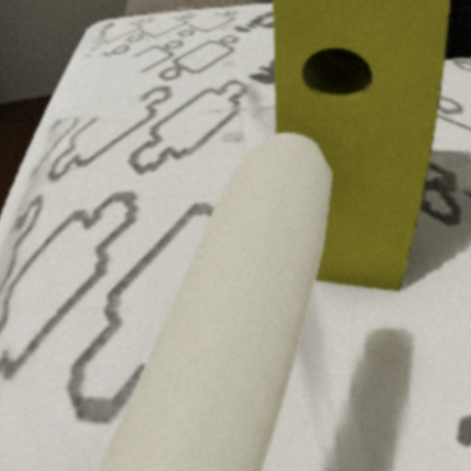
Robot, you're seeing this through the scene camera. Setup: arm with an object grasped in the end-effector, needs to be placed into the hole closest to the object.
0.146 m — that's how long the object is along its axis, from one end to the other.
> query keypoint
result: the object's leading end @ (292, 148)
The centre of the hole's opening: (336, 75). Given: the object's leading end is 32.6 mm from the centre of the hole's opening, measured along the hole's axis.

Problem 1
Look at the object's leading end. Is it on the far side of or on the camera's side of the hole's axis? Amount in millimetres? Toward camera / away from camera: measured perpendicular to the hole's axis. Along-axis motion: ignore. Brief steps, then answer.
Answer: Leading end at (292, 148), hole at (336, 75)
Gap along the axis ≈ 32.6 mm
Pushed straight in, it lands at (326, 66)
Its miss has a component of 5.2 px towards the camera
Scale that way ≈ 4.89 px/mm
Offset = 5.2 / 4.89 = 1.1 mm
=> 1.1 mm to the camera's side
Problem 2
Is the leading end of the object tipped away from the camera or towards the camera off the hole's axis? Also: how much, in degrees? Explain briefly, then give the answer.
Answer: Leading end at (292, 148)
30 mm back along its center line: (214, 382)
If it were straight, that would be at (203, 344)
The difference has a component of 38.7 px away from the camera
At about 5.81 px/mm, that's 38.7 / 5.81 = 6.7 mm
Its back end leans asin(6.7 / 30) = 13° that way, so its leading end points towards the camera
=> 13 degrees towards
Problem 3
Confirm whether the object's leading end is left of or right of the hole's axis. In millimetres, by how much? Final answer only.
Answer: 2.5 mm left
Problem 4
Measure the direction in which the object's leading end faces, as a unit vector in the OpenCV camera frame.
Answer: [0.29, -0.63, 0.72]
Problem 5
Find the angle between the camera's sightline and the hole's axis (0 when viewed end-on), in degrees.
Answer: 20
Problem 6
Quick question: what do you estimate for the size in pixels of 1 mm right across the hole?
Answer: 5.2
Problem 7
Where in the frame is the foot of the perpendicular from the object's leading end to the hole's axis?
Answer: (308, 162)
